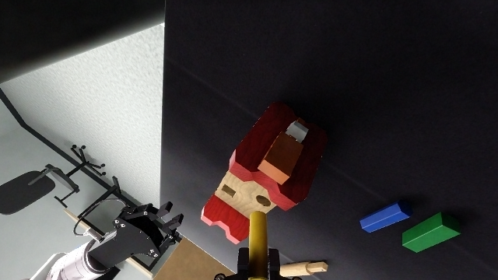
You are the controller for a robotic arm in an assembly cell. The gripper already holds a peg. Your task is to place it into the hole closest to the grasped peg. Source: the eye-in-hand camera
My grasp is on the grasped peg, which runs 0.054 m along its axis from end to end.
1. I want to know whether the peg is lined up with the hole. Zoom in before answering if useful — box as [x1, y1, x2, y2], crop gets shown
[200, 170, 310, 280]
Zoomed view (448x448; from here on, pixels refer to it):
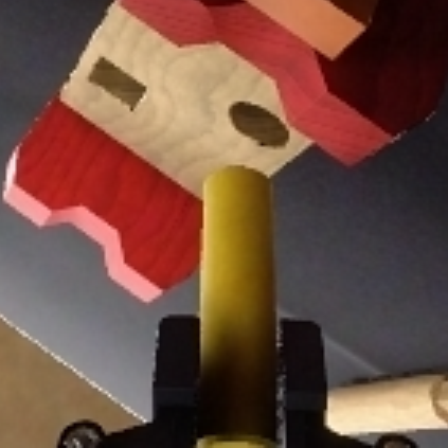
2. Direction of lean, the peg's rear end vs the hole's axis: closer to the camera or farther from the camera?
closer
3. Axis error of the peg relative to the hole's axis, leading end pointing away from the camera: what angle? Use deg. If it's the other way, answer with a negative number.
6
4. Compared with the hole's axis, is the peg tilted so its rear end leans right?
yes
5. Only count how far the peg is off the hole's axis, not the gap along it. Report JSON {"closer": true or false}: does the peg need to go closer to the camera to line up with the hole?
{"closer": false}
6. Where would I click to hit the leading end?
(238, 181)
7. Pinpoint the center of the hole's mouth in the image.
(258, 125)
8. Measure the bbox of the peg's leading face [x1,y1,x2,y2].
[204, 163, 272, 198]
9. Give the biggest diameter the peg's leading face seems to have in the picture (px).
68 px
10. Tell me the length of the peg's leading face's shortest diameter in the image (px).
35 px
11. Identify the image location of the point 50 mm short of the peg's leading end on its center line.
(237, 429)
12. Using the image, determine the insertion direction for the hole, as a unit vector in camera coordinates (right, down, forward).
[0.46, -0.61, 0.65]
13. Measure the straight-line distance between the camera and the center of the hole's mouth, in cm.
22.5 cm
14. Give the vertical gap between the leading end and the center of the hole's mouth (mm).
16 mm
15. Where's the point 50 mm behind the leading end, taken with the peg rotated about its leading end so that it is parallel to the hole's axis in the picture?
(126, 397)
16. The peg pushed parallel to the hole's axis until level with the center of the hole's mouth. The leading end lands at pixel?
(268, 125)
